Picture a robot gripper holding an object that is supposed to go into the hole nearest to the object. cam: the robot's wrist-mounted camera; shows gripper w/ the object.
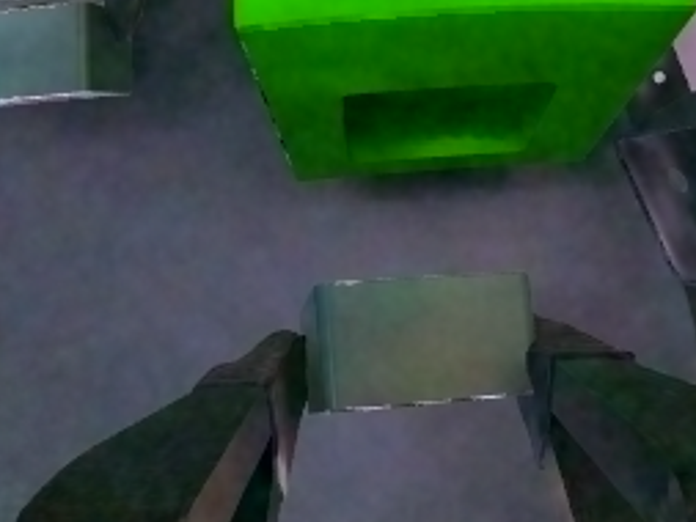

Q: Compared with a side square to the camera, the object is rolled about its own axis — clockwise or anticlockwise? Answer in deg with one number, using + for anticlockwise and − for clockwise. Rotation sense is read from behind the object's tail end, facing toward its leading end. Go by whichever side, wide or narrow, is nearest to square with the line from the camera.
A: -13
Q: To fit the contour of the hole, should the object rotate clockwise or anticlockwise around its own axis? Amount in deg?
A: 11 degrees anticlockwise
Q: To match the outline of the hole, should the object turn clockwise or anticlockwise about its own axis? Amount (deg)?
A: 11 degrees anticlockwise
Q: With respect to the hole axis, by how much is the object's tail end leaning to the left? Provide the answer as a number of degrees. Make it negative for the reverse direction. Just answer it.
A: -1
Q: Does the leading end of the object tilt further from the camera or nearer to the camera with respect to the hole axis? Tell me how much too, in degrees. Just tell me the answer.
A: 0 degrees
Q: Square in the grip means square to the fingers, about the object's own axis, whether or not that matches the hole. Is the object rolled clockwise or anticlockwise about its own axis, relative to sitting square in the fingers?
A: Clockwise
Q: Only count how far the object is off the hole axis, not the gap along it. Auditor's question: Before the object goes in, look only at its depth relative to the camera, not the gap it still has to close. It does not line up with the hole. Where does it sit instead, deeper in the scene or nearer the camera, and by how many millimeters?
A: Deeper in the scene, 2.5 mm
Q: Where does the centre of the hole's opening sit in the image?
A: (443, 125)
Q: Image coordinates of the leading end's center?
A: (404, 292)
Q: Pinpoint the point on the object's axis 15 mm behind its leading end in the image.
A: (412, 372)
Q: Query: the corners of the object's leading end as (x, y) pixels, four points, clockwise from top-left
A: (314, 281), (532, 268), (471, 301), (298, 313)
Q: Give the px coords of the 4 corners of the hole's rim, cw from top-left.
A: (337, 95), (560, 82), (524, 151), (348, 163)
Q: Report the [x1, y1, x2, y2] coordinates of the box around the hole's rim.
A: [337, 82, 560, 163]
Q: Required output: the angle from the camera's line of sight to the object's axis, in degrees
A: 82
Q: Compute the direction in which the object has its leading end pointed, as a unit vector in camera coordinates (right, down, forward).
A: [-0.09, -0.99, 0.08]
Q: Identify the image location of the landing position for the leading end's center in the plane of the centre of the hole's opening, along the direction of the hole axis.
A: (389, 135)
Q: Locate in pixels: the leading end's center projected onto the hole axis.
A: (460, 285)
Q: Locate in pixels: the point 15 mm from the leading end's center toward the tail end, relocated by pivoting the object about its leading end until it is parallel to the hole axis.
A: (411, 372)
